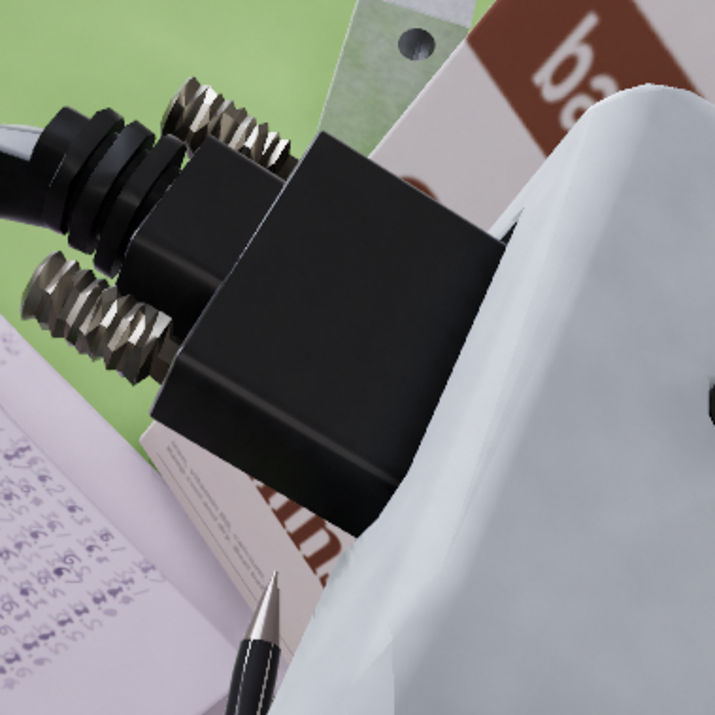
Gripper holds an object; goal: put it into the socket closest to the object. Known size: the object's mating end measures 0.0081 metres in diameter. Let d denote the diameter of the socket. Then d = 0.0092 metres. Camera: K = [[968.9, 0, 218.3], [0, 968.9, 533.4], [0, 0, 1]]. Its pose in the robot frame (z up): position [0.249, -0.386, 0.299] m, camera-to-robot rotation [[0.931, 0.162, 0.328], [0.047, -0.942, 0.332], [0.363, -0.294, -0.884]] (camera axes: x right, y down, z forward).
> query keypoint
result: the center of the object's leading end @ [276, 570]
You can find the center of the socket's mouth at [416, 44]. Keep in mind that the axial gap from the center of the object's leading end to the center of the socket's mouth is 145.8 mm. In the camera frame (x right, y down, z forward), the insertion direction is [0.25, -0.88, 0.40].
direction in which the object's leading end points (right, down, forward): [0.21, -0.87, 0.45]
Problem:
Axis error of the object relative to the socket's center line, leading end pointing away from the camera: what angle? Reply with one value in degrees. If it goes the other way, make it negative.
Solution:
3
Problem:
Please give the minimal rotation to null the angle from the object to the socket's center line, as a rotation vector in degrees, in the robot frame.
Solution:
[4, -1, -1]
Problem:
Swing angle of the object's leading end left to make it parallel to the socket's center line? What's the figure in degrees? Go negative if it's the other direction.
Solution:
-2
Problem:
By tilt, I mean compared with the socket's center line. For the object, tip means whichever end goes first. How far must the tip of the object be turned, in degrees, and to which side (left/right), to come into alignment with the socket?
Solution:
2 degrees, right
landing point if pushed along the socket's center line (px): [408, 49]
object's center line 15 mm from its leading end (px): [261, 642]
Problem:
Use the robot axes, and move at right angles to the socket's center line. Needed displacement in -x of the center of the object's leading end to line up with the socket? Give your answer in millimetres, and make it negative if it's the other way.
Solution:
-0.9
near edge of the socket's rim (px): [420, 28]
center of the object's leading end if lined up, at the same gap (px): [285, 569]
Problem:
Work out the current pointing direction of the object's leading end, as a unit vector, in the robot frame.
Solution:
[0.20, 0.98, -0.07]
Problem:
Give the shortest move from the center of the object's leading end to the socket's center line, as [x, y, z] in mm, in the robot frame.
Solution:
[0.9, -0.2, 2.2]
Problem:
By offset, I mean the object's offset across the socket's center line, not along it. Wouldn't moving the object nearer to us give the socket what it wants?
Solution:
Yes
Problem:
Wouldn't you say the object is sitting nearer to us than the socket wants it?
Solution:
No
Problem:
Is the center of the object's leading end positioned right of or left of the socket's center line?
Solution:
left
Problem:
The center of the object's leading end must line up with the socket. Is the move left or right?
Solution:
right
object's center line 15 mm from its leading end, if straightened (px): [257, 643]
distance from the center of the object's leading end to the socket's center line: 2.4 mm
